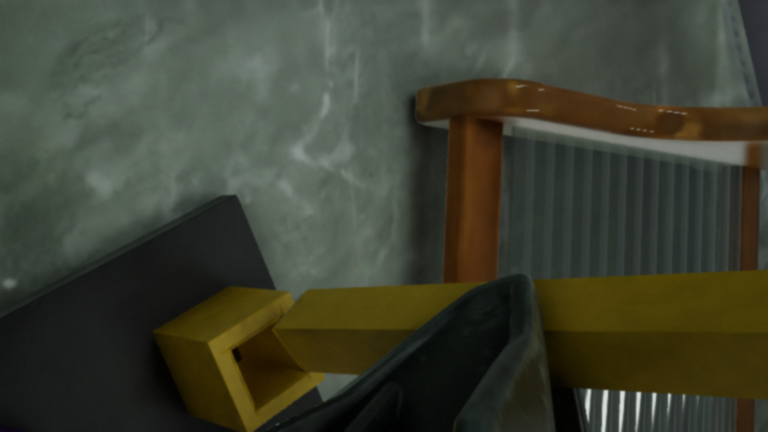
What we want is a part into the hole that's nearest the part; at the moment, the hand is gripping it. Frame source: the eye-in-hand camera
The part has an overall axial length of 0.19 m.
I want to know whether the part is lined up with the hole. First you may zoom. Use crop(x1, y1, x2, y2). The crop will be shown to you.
crop(210, 132, 510, 432)
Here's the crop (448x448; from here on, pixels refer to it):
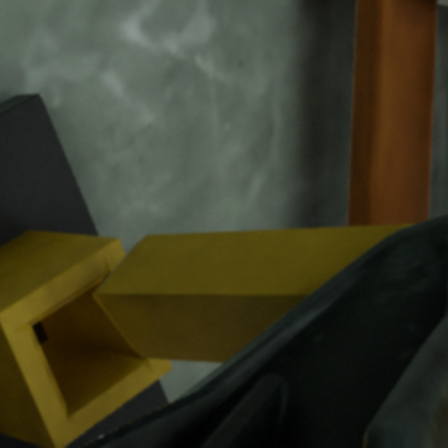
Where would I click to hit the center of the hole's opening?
[88, 343]
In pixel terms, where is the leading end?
[134, 296]
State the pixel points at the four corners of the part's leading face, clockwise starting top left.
[136, 238], [178, 297], [132, 354], [87, 294]
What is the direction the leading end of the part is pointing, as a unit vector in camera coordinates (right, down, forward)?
[-0.69, 0.08, 0.72]
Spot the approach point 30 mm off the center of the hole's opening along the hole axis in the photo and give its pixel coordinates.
[196, 365]
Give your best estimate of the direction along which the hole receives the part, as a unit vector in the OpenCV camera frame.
[-0.63, 0.01, 0.77]
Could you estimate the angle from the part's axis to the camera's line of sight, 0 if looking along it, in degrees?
38
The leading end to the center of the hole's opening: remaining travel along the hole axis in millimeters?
12.2 mm
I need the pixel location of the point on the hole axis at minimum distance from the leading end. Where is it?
[130, 351]
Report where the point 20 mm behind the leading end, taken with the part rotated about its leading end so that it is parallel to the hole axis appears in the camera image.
[209, 307]
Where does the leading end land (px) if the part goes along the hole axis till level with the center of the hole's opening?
[93, 290]
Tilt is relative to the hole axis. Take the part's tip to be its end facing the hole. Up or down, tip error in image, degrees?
Down 5°
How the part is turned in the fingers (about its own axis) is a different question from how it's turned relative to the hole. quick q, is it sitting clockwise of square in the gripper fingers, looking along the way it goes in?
no
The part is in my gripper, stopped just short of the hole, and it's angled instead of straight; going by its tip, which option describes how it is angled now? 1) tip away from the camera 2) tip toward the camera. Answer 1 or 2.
2
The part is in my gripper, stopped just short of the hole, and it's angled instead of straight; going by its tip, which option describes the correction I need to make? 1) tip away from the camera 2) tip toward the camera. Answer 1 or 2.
1
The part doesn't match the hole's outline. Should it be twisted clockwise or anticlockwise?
clockwise
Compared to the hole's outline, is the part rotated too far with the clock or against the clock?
against
